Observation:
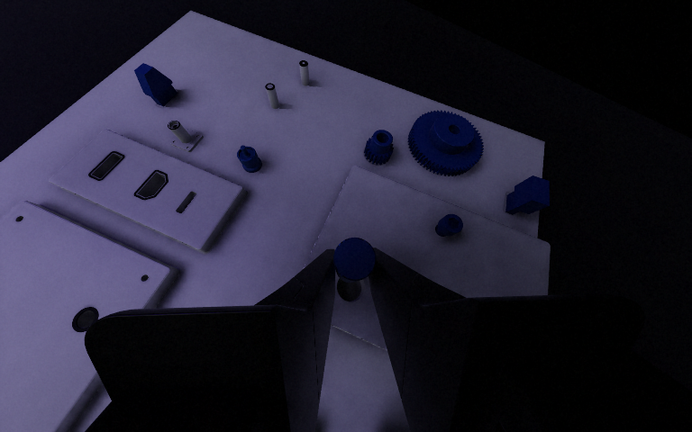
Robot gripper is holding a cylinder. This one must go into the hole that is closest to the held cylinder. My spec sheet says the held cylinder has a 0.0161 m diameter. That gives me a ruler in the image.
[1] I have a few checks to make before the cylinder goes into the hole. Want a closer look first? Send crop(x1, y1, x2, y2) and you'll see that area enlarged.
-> crop(310, 220, 410, 320)
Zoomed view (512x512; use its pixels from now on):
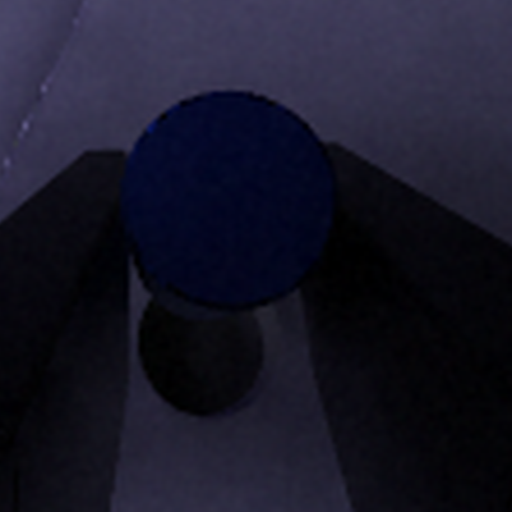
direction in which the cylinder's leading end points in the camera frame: [-0.02, 0.31, 0.95]
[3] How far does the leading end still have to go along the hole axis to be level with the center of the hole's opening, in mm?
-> Can't tell exactly when looking along the axis: roughly 0 to 13 mm. A side view would settle it.
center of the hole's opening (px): (210, 340)
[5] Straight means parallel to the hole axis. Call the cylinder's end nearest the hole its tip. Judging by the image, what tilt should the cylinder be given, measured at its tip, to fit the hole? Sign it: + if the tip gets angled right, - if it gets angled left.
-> -3°
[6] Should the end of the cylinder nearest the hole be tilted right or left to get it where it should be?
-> left
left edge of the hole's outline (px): (138, 340)
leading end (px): (203, 248)
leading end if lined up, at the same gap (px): (216, 337)
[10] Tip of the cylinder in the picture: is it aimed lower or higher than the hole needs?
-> higher
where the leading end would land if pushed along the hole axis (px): (198, 254)
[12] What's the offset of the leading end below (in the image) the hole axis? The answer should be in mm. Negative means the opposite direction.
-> -9.9
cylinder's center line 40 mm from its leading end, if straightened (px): (250, 187)
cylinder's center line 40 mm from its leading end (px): (223, 210)
